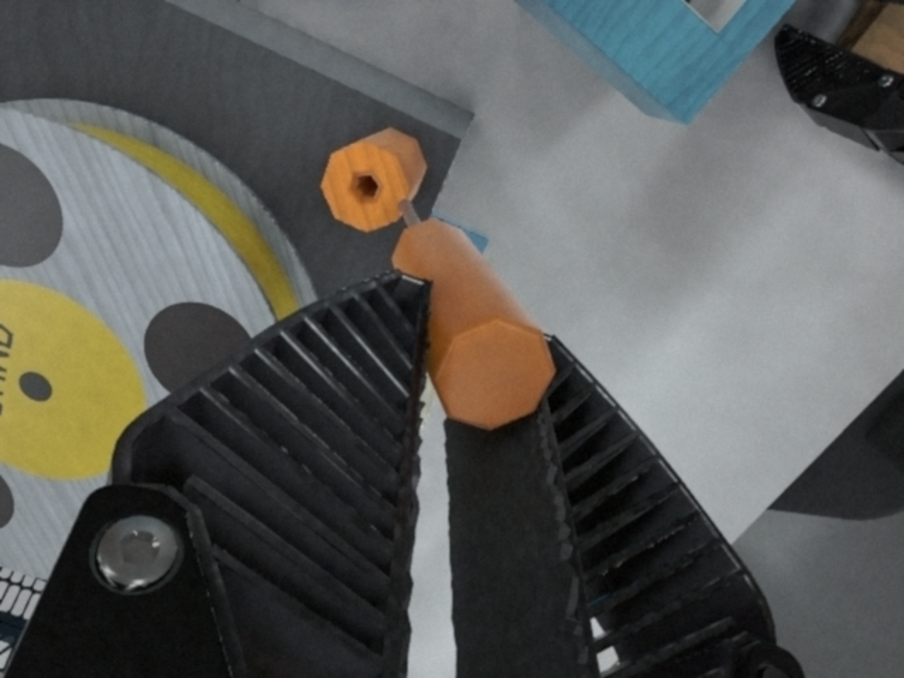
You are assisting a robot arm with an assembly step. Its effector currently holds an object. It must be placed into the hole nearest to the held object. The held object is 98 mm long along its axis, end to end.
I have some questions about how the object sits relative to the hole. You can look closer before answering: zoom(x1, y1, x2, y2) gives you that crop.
zoom(300, 120, 500, 320)
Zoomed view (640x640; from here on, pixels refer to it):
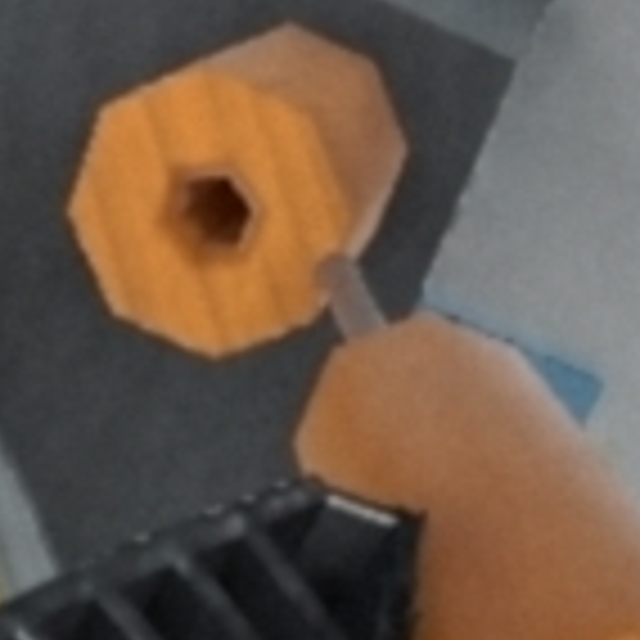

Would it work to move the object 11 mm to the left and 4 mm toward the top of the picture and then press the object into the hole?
No. Swing the object's tail end 14 deg to the left, pivoting on its leading end. Then make that move, and slide it straight in.
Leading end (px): (334,270)
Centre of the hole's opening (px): (210,215)
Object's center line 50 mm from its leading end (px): (425,444)
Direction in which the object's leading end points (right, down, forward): [-0.18, -0.40, 0.90]

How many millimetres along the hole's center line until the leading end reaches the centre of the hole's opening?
Hard to tell when looking along the axis: about 0 to 10 mm. A look from the side would settle it.
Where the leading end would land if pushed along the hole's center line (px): (338,263)
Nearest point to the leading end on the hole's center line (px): (203,221)
